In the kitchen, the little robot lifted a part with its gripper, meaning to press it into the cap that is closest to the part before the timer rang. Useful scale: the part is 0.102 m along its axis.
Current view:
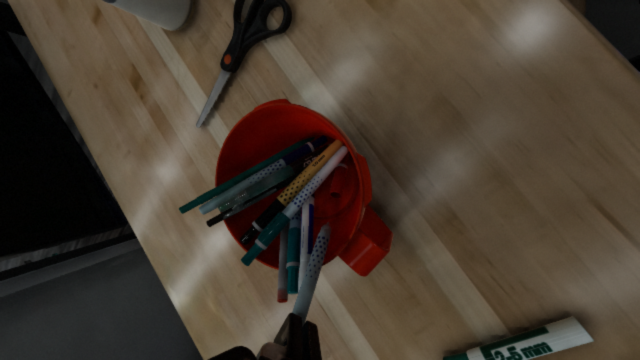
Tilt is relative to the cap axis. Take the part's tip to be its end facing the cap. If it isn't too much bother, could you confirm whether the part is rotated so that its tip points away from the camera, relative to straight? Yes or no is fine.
Yes

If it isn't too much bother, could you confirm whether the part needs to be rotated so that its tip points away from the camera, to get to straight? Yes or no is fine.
No

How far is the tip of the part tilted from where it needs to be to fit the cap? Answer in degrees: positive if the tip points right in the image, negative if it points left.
+3°

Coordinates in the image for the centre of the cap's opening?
x=335, y=195

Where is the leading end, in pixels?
x=328, y=221

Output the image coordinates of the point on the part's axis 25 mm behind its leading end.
x=320, y=246

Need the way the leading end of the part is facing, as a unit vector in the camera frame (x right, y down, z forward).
[0.27, -0.64, 0.72]

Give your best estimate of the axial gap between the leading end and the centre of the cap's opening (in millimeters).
26.1

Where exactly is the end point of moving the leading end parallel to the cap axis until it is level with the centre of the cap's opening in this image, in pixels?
x=334, y=196

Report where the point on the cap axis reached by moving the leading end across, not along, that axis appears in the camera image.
x=329, y=220
